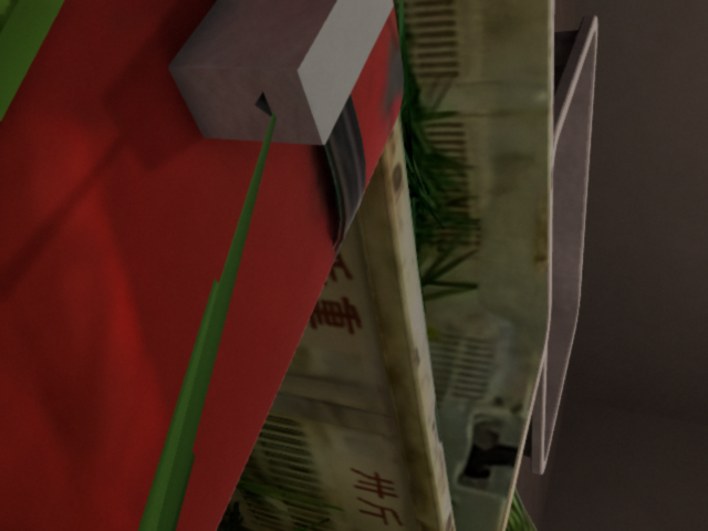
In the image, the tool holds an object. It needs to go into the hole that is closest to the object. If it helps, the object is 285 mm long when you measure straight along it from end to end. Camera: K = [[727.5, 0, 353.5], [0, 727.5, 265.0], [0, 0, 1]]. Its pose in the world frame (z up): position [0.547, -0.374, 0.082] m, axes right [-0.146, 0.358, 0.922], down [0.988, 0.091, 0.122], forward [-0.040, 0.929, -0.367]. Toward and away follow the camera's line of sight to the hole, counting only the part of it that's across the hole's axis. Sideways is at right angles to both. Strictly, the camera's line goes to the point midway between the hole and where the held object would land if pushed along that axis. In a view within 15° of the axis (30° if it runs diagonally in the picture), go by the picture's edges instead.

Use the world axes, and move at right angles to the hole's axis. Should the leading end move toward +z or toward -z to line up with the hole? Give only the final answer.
-z
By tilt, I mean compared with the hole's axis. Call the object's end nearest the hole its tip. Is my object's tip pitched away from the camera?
Yes.
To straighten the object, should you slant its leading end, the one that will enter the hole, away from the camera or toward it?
toward
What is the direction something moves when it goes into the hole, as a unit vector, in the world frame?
[-0.84, 0.55, 0.00]
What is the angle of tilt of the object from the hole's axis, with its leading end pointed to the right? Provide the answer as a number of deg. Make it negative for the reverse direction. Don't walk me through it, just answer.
-8.7
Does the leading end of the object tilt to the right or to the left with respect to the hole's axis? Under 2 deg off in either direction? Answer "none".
left
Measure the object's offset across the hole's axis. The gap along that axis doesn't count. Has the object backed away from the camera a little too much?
No
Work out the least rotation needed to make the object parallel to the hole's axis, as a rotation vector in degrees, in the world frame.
[6, 10, 1]
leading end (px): [273, 114]
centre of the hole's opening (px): [261, 105]
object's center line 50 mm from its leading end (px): [205, 346]
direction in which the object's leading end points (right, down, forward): [0.12, -0.78, 0.61]
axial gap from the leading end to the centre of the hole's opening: 3.5 mm
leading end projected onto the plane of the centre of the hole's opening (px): [281, 101]
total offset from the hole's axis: 4.7 mm
